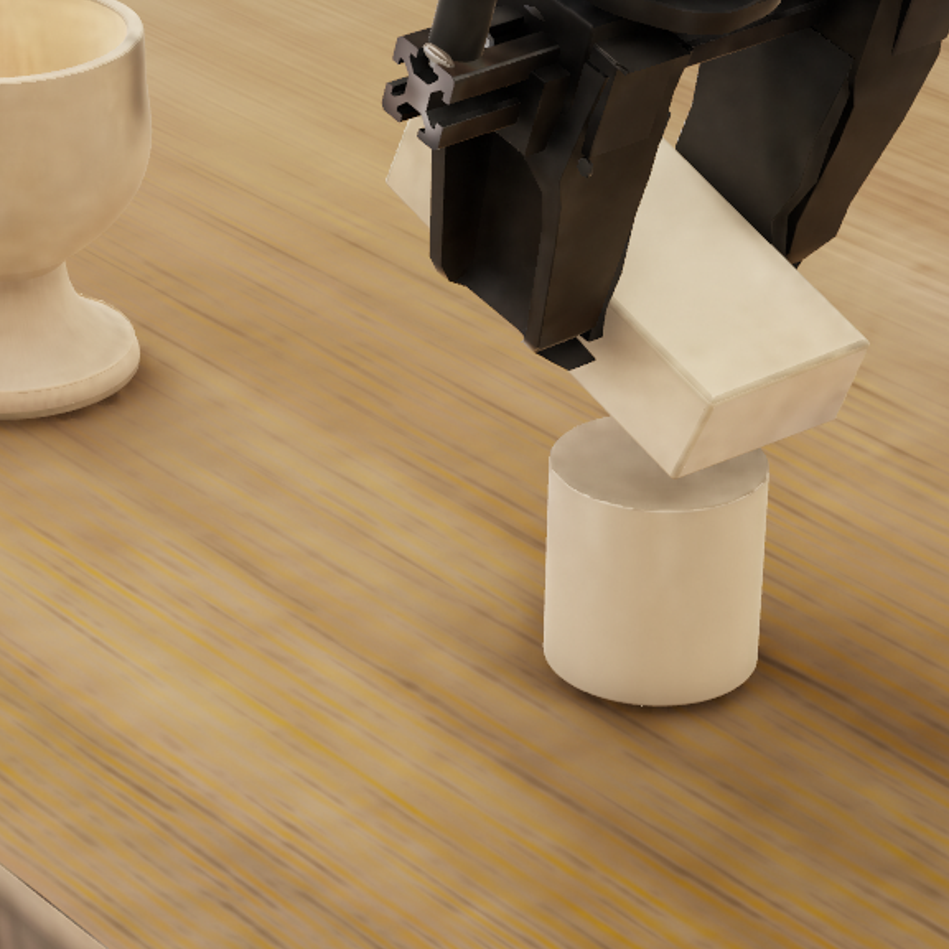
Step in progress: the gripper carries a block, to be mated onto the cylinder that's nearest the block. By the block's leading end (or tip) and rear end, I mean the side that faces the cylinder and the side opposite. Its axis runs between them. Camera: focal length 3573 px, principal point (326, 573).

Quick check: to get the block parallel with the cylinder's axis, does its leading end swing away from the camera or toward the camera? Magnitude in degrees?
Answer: toward, 16°
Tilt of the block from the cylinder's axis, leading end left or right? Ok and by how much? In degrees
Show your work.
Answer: Leading end at (607, 300)
10 mm back along its center line: (632, 245)
If it were straight, that would be at (610, 230)
The difference has a component of 22.6 px right
At about 7.64 px/mm, that's 22.6 / 7.64 = 3.0 mm
Its rear end leans asin(3.0 / 10) = 17° that way, so its leading end points left
Final answer: left, 17°
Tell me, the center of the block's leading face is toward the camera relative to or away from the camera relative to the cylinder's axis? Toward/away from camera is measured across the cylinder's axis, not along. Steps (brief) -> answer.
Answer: Leading end at (607, 300), cylinder at (659, 459)
Gap along the axis ≈ 20.1 mm
Pushed straight on, it lands at (603, 436)
Its miss has a component of 21.7 px away from the camera
Scale that way ≈ 3.28 px/mm
Offset = 21.7 / 3.28 = 6.6 mm
Final answer: away
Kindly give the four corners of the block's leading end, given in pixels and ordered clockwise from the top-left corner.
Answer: (382, 182), (544, 130), (835, 419), (676, 486)
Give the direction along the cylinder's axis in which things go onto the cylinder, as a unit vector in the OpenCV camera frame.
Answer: [0.01, 0.88, 0.47]
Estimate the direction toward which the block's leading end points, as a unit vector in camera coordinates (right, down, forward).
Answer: [-0.26, 0.67, 0.69]
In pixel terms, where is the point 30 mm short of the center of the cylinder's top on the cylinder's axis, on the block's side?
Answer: (668, 253)
